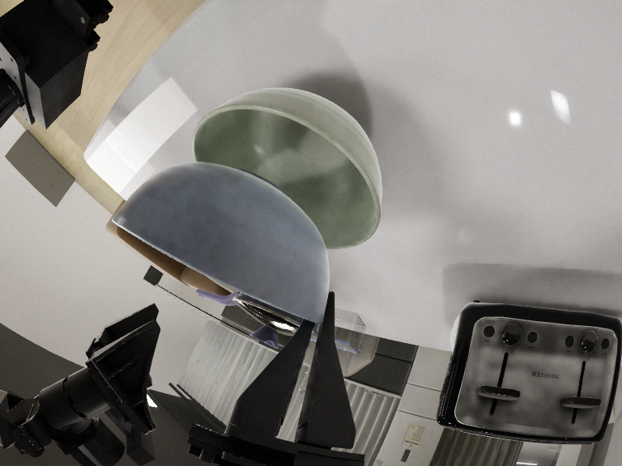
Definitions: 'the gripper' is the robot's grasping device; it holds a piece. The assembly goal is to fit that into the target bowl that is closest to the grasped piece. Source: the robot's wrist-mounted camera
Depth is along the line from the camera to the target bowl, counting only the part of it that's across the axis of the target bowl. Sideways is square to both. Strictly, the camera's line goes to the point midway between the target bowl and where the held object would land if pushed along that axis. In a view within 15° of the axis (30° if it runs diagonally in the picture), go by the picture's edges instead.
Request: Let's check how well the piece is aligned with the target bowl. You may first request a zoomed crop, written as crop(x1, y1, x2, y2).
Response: crop(110, 0, 490, 380)
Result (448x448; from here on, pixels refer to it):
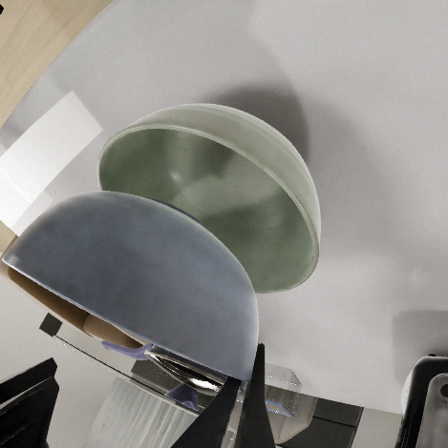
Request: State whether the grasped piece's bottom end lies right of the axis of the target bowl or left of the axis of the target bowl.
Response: left
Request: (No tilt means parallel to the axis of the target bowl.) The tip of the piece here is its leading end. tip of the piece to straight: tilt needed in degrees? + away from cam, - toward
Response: +8.2°
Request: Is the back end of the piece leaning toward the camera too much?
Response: No
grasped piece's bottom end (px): (173, 226)
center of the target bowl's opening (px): (198, 227)
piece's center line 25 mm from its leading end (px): (150, 267)
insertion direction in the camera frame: [0.37, -0.82, 0.44]
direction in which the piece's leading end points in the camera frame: [0.39, -0.87, 0.30]
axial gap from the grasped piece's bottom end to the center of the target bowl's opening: 6.2 mm
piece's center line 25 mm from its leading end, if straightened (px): (149, 264)
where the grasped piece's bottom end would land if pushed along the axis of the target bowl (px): (178, 217)
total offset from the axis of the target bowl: 11.8 mm
